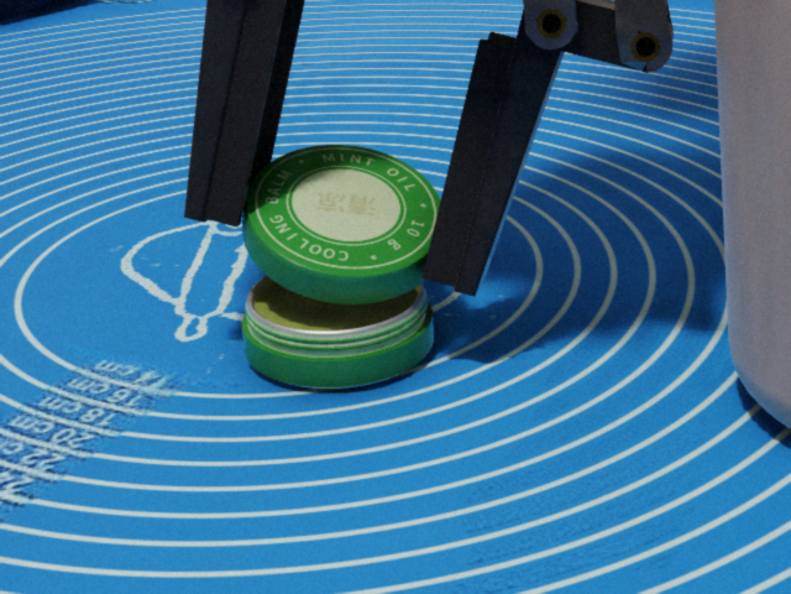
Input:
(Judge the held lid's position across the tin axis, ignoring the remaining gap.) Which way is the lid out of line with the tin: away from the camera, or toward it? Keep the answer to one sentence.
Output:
It is out of line away from the camera.
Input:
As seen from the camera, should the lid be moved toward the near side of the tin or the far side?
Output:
near
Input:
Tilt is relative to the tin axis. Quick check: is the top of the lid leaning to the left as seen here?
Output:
No.
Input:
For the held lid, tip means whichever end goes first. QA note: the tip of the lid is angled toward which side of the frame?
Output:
Left
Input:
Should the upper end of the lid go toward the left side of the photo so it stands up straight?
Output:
Yes
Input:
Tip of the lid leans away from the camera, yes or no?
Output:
Yes
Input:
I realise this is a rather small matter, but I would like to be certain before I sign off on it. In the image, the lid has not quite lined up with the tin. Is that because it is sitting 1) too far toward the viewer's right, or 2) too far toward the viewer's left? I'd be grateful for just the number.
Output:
1
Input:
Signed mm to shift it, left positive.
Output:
2.6 mm
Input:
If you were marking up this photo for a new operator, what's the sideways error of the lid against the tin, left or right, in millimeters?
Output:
Right, 2.6 mm
